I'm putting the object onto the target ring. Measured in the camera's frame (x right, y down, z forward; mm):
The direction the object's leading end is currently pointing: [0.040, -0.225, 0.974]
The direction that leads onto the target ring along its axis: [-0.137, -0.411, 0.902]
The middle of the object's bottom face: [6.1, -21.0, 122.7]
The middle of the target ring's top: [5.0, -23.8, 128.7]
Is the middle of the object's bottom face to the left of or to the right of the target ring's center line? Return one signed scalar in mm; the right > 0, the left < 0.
0.2
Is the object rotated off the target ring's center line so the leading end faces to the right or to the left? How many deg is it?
10.0° right
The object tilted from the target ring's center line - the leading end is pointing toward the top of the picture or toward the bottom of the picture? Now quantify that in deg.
11.5° down
